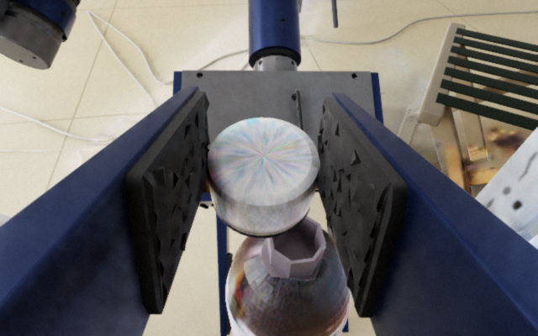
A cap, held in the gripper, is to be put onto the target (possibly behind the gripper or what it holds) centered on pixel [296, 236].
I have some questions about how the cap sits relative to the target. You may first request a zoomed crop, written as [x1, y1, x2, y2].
[90, 96, 330, 336]
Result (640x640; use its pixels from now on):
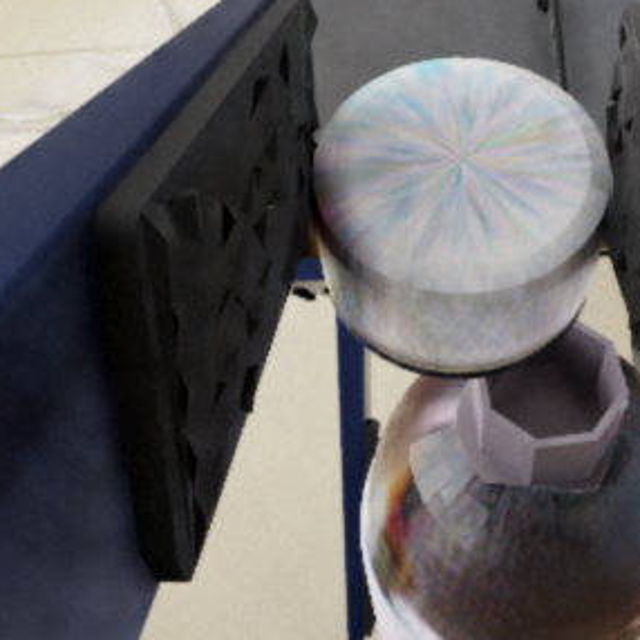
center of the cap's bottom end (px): (458, 253)
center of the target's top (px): (550, 375)
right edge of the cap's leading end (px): (592, 269)
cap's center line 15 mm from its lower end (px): (460, 178)
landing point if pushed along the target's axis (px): (455, 432)
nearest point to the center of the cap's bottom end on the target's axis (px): (584, 190)
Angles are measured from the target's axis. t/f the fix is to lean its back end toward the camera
false
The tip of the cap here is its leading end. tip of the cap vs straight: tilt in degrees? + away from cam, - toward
+6°
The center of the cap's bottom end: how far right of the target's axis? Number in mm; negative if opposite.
-14.5
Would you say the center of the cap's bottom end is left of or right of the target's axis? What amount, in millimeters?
left, 14.5 mm
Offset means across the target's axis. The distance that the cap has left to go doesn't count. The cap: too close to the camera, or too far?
Too close
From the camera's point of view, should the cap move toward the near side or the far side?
Toward the far side.
